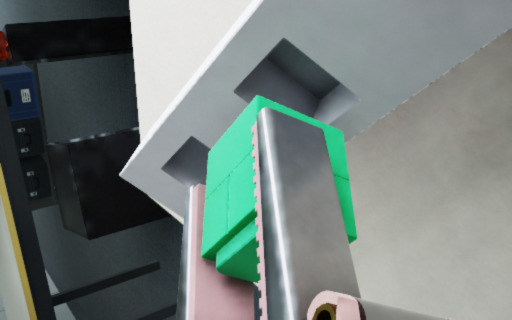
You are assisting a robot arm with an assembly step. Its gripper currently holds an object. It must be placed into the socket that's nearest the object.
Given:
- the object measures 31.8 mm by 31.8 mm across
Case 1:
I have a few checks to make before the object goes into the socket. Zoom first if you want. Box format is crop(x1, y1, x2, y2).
crop(130, 0, 410, 280)
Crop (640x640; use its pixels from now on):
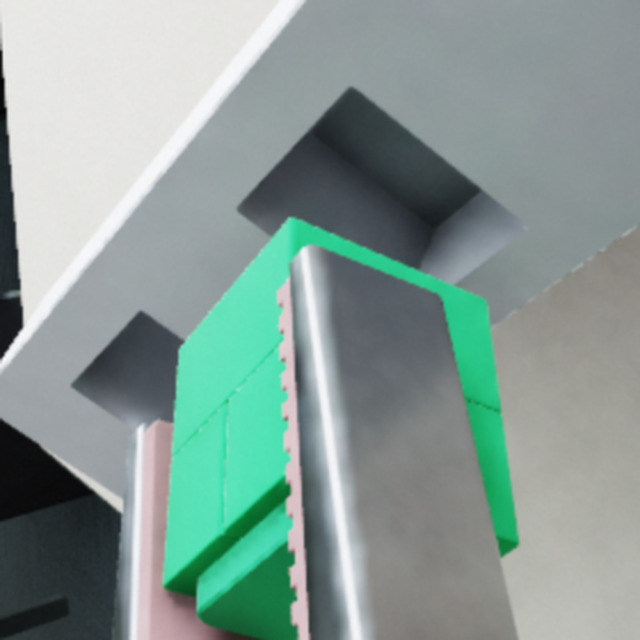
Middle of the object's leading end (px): (329, 325)
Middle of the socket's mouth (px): (375, 217)
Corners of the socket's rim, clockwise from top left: (351, 84), (529, 227), (395, 329), (234, 209)
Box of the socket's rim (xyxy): [234, 84, 529, 329]
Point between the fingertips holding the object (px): (275, 382)
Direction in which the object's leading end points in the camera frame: [0.00, -0.79, 0.62]
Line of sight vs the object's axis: 50 degrees
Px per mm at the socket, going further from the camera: 4.9
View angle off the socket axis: 43 degrees
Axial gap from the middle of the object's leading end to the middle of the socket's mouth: 2.14 cm
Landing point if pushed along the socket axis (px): (371, 229)
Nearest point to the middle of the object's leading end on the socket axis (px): (332, 313)
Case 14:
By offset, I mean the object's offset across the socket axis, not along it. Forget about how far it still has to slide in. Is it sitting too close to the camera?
No
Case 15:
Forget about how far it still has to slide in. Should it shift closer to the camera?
Yes
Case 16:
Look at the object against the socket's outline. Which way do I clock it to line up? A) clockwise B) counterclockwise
A
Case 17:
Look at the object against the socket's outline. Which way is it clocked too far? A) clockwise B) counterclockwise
B
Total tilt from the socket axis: 19 degrees
